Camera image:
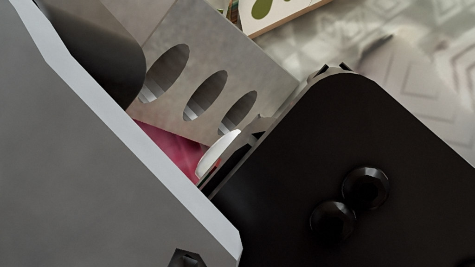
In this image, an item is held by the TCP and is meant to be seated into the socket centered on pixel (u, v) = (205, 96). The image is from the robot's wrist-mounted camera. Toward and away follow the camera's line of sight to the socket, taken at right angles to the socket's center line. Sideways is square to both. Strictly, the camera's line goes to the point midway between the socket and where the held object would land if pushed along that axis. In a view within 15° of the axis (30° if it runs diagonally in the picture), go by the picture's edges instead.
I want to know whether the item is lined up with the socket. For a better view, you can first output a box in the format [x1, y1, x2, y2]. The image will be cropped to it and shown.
[100, 60, 260, 220]
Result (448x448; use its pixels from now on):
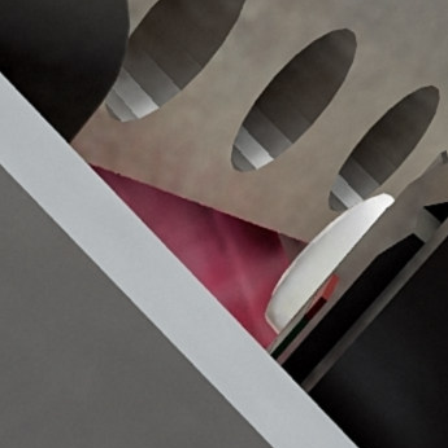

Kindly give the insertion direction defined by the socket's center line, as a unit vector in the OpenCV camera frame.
[-0.60, -0.61, 0.52]

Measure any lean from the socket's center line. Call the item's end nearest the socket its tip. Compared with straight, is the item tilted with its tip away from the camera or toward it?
It's tilted with its tip toward the camera.

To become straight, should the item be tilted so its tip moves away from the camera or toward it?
It should be tilted so its tip moves away from the camera.

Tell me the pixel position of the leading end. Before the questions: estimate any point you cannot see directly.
(322, 251)

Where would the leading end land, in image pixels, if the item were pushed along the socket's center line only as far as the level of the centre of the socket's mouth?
(250, 174)

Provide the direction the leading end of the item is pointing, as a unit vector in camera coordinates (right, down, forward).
[-0.63, -0.68, 0.37]

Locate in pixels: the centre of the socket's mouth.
(294, 101)

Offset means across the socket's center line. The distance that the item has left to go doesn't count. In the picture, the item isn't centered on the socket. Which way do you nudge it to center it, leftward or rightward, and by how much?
Rightward, 12.0 mm

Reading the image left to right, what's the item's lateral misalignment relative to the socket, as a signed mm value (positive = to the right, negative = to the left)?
-12.0 mm

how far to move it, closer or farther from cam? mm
closer, 5.5 mm

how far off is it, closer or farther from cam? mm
farther, 5.5 mm
